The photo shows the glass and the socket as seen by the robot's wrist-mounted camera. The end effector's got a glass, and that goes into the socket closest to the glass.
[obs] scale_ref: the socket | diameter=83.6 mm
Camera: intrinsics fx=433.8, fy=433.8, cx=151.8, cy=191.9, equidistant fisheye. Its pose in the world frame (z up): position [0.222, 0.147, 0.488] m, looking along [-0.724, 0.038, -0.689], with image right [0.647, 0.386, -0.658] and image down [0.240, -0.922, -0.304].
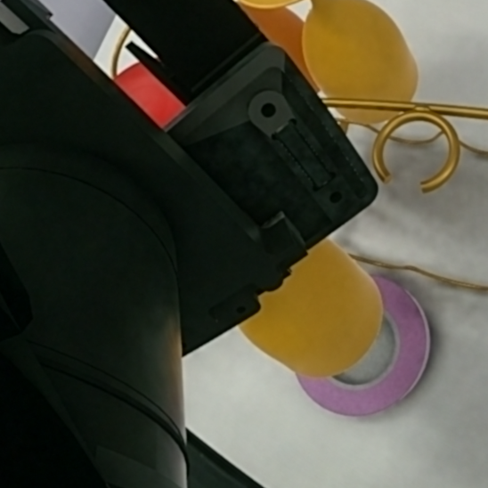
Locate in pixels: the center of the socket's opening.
(356, 345)
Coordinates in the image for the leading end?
(325, 318)
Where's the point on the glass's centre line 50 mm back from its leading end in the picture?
(292, 291)
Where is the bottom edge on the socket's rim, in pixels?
(358, 385)
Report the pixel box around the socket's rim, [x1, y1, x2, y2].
[318, 305, 394, 384]
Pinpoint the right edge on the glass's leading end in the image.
(382, 307)
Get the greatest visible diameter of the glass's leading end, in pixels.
123 px
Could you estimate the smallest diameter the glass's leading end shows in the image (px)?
101 px
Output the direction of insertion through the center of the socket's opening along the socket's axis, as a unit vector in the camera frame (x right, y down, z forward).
[0.66, 0.30, 0.69]
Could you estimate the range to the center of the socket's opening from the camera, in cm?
46.9 cm
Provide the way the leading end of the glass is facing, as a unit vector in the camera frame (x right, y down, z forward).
[0.68, 0.53, 0.51]
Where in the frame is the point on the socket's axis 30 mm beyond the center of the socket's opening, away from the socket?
(348, 345)
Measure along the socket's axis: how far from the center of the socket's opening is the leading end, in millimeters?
Hard to tell when looking along the axis: about 130 to 177 mm. A look from the side would help.
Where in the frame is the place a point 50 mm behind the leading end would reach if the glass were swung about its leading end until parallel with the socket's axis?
(297, 313)
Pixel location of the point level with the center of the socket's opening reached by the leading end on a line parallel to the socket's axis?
(376, 327)
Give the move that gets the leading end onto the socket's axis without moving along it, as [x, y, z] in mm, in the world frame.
[-12.9, -25.4, 0.0]
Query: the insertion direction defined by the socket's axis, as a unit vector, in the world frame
[0.00, 0.00, -1.00]
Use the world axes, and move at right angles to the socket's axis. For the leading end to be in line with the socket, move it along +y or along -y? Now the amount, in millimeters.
-y, 25.4 mm
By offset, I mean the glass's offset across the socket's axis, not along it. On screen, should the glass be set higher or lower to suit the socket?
lower
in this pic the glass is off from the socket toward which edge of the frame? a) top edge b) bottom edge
a
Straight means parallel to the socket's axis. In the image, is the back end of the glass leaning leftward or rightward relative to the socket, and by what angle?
Leftward, 4°
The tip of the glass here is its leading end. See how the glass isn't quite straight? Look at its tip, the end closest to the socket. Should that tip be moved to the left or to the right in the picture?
Left
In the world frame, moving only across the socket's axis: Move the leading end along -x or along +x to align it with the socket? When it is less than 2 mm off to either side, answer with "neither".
-x
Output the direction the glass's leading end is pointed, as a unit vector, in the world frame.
[0.20, -0.21, -0.96]
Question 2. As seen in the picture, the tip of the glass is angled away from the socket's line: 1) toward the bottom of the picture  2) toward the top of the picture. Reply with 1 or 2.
1
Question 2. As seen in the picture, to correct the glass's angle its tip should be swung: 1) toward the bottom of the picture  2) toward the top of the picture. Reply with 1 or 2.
2
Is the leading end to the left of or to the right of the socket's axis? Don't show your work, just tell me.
right
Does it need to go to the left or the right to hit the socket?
left
